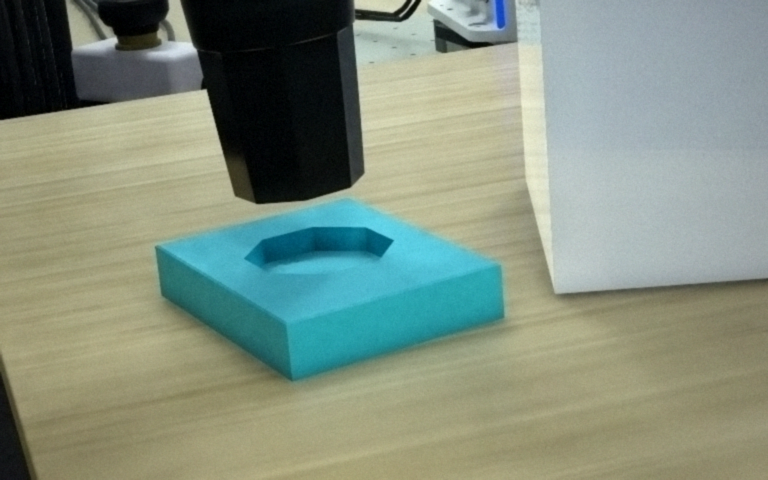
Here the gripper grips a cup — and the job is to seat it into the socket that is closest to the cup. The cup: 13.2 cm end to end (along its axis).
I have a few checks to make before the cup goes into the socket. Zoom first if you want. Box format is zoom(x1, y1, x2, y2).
zoom(130, 0, 490, 360)
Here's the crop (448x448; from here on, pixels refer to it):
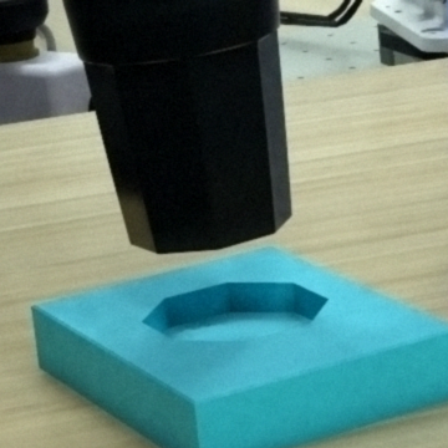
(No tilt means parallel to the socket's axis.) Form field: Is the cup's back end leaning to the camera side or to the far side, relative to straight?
The back end leans 2° to the far side.
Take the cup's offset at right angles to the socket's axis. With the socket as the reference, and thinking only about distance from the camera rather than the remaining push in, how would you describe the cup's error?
Further from the camera than the target
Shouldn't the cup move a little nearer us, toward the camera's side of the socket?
Yes
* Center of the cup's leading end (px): (211, 230)
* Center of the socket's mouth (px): (235, 310)
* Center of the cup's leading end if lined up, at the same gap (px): (227, 232)
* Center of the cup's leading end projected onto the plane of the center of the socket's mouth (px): (219, 308)
